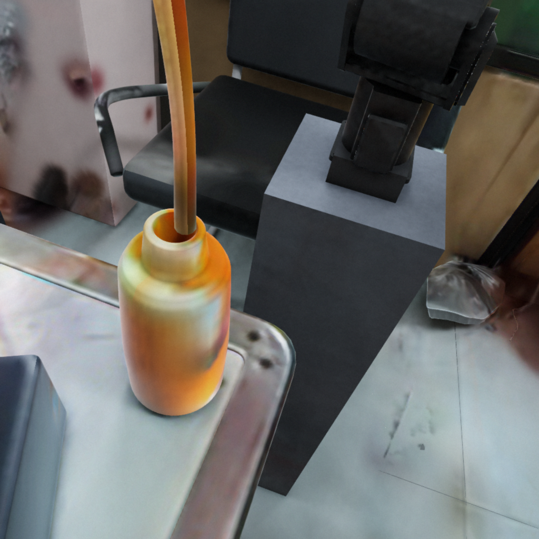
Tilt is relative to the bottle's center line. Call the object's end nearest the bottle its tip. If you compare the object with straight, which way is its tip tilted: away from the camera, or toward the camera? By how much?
Away from the camera, 6 degrees

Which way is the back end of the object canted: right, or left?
It's canted left.

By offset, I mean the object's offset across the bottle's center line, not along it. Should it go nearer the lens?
No

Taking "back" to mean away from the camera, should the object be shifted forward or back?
back

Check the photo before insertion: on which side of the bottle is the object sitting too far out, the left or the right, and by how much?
The right, 3.4 mm

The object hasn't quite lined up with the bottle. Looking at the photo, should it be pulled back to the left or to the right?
It should be pulled back to the left.

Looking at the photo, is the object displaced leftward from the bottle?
No
